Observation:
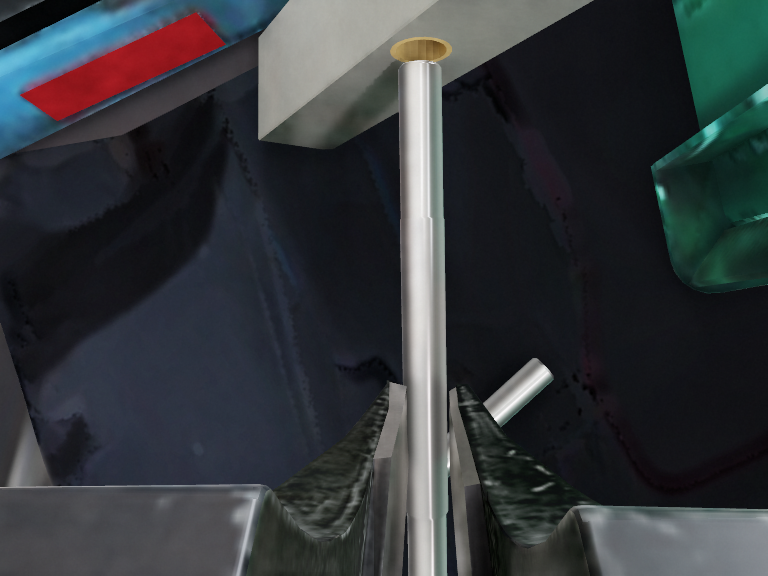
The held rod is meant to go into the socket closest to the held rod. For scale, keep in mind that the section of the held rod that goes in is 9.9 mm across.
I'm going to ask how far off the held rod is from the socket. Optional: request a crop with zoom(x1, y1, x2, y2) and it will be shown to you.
zoom(310, 0, 530, 220)
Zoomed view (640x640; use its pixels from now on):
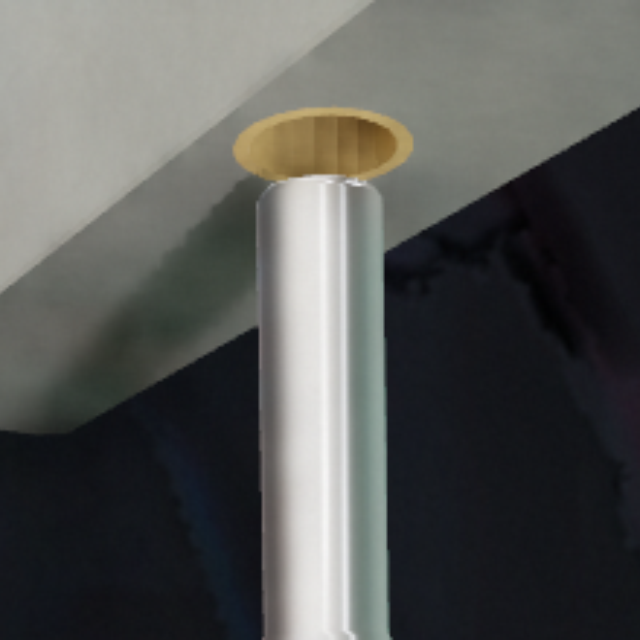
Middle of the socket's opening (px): [323, 148]
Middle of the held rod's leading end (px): [319, 190]
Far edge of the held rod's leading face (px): [319, 208]
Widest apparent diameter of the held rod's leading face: 126 px
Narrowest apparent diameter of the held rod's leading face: 36 px
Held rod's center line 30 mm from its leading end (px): [325, 574]
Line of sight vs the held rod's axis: 74°
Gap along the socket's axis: 1.8 mm
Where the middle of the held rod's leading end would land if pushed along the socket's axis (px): [319, 167]
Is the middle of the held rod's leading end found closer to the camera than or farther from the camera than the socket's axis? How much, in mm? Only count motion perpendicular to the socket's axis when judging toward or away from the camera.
Farther, 3.4 mm
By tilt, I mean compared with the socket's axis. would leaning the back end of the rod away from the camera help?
no
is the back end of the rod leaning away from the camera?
yes
